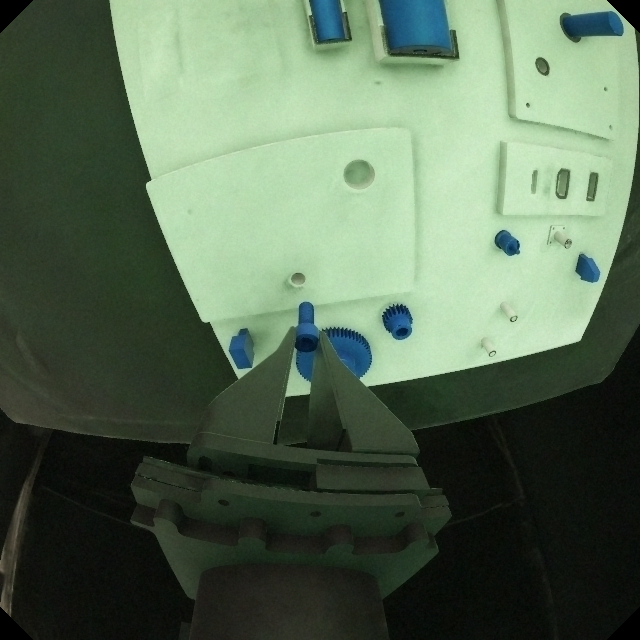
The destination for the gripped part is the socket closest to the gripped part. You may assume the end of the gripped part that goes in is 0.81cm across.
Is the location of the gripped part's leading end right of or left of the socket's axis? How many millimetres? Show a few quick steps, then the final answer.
Leading end at (306, 307), socket at (298, 279)
Gap along the axis ≈ 30.2 mm
Pushed straight in, it lands at (306, 278)
Its miss has a component of 8.1 px right
Scale that way ≈ 1.6 px/mm
Offset = 8.1 / 1.6 = 5.1 mm
Final answer: 5.1 mm right

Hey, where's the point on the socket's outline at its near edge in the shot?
(298, 272)

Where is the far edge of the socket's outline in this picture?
(298, 285)

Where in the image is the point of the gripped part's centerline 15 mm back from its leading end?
(306, 325)

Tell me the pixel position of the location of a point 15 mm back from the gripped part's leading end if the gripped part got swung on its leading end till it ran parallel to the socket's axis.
(306, 325)
